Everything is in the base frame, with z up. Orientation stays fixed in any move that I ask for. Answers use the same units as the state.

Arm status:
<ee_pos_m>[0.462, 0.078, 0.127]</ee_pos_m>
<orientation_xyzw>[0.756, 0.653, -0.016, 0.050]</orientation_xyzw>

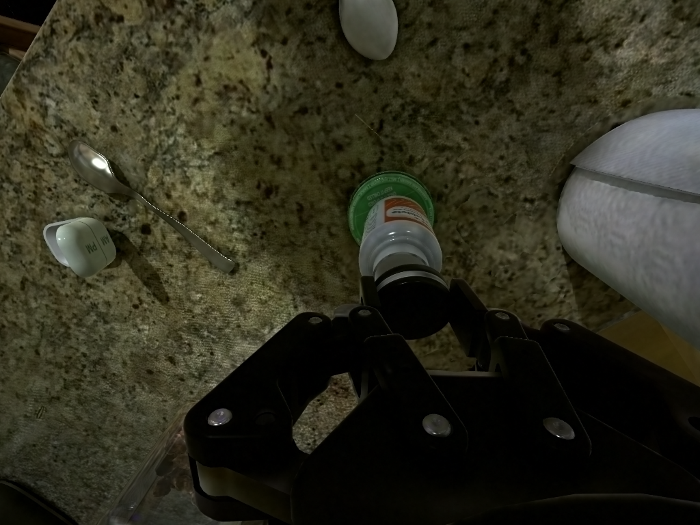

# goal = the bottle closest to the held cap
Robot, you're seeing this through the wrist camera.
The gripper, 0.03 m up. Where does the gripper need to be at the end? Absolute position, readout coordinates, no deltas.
[0.462, 0.078, 0.157]
